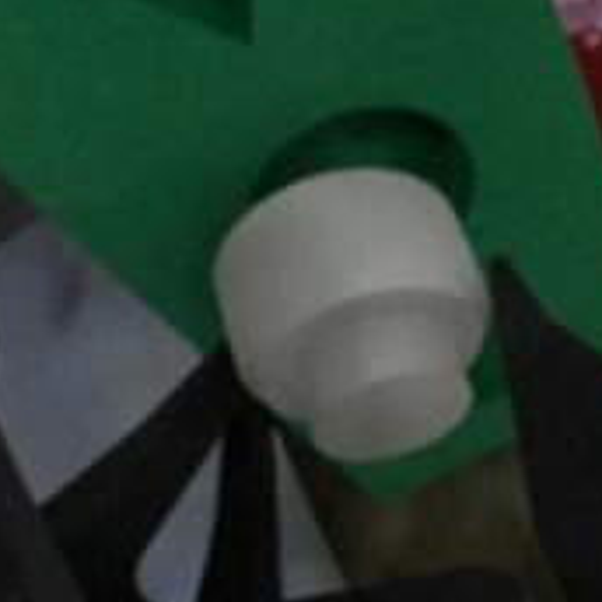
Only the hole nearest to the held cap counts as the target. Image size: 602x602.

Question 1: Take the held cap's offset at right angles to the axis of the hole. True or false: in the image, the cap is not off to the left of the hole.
False
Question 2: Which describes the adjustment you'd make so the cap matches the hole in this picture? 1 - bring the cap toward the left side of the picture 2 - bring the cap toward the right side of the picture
2
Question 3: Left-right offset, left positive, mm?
8.2 mm
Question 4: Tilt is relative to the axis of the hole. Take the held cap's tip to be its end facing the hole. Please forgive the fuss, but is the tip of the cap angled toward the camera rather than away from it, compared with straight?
Yes
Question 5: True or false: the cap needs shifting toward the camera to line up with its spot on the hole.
False
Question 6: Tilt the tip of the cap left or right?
Left
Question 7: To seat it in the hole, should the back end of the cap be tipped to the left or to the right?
right
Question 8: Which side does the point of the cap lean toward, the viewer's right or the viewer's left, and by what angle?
The viewer's right, 1.8°
